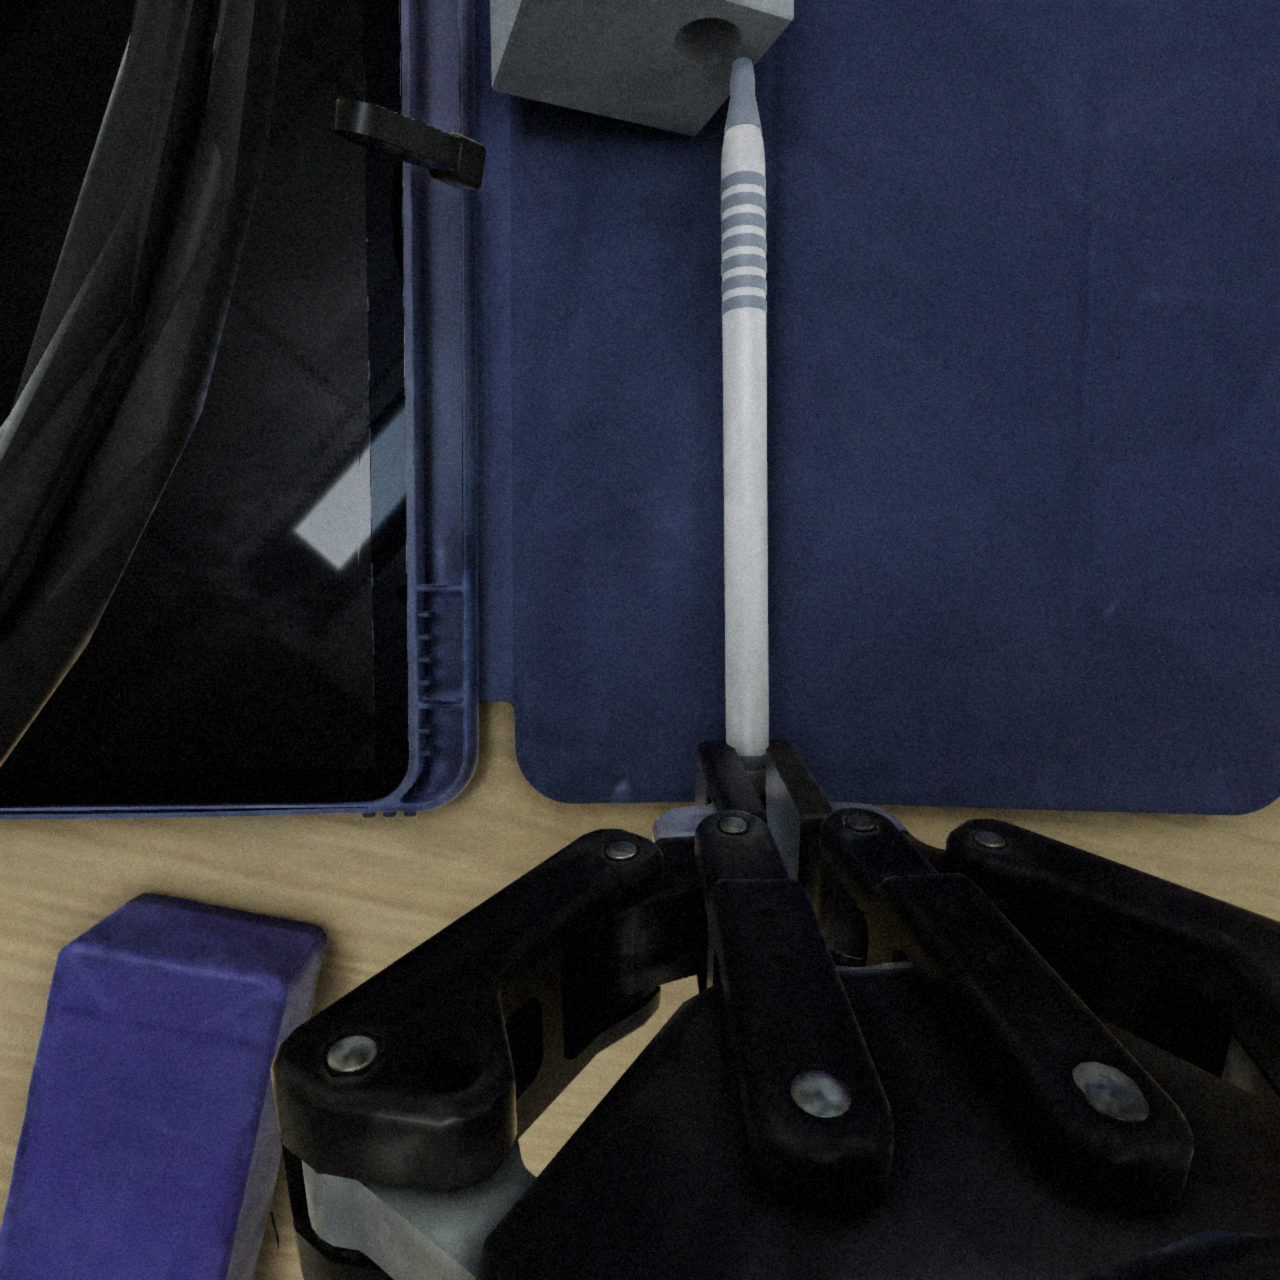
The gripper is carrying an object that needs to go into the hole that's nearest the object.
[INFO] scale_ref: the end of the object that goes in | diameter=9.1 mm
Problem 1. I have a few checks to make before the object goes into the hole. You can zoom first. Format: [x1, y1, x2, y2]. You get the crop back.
[600, 0, 860, 260]
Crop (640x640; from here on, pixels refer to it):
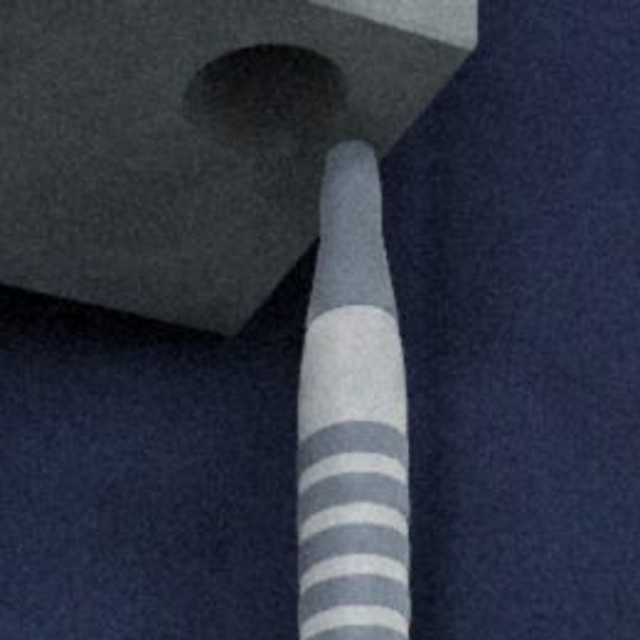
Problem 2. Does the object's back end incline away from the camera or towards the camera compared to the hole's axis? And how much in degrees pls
1.9° towards
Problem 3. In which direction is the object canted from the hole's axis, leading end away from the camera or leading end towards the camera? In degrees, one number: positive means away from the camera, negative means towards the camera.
+1.9
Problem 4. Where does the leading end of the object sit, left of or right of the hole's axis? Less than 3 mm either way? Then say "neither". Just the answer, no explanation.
Right
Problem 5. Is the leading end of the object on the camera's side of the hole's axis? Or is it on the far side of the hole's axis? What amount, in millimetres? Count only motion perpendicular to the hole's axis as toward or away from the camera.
3.0 mm to the far side
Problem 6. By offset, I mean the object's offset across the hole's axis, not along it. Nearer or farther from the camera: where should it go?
nearer
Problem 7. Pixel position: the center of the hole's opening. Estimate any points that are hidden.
(265, 105)
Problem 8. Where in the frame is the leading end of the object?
(350, 149)
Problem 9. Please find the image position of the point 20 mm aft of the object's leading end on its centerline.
(352, 399)
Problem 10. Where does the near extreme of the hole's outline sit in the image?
(263, 44)
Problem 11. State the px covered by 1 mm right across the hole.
12.5
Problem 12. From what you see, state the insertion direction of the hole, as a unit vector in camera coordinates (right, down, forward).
[-0.01, -1.00, -0.08]
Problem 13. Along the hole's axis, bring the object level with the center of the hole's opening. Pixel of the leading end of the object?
(350, 123)
